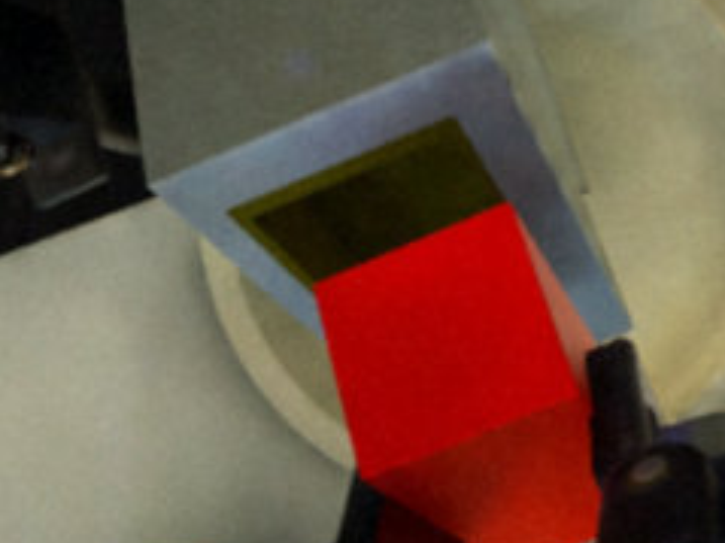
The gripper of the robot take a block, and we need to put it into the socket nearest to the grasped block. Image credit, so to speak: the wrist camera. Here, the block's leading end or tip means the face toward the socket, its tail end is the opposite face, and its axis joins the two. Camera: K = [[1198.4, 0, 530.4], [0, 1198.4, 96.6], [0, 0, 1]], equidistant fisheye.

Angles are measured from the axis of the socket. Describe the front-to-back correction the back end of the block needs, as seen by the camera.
Leaning away from the camera
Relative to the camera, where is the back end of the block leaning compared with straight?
Toward the camera
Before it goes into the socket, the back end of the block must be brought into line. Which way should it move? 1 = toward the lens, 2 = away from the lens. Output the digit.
2
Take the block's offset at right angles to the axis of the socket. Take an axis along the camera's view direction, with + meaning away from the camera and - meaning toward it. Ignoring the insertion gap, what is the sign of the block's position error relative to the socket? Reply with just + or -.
-
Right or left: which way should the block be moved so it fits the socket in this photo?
left
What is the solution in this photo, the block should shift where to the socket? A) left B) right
A
